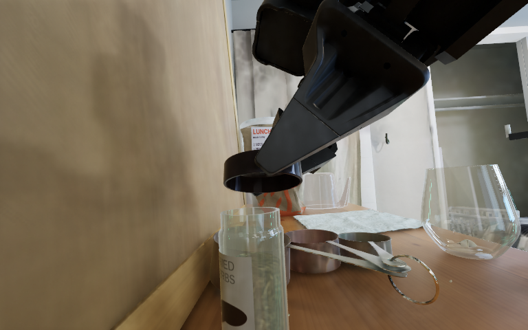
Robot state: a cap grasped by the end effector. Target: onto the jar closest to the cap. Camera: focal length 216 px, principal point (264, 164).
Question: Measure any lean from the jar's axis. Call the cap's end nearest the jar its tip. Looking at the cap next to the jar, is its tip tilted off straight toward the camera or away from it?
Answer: Its tip is tilted off toward the camera.

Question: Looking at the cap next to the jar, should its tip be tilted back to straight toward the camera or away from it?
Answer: Its tip should be tilted back away from the camera.

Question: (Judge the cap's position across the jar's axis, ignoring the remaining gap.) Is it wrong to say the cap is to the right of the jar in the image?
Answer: No

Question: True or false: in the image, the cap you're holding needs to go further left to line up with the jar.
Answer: True

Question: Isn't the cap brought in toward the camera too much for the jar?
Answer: Yes

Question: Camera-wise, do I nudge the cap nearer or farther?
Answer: farther

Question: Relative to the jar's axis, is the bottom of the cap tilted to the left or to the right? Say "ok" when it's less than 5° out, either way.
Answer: ok
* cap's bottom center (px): (263, 184)
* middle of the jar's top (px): (250, 210)
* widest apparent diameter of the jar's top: 59 px
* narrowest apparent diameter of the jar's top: 8 px
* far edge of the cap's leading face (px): (262, 193)
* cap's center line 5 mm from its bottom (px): (262, 175)
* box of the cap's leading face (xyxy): [223, 171, 302, 193]
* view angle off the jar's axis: 82°
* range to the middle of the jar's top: 14.2 cm
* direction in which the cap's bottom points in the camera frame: [0.04, 0.94, -0.35]
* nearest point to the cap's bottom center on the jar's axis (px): (248, 184)
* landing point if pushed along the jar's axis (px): (264, 214)
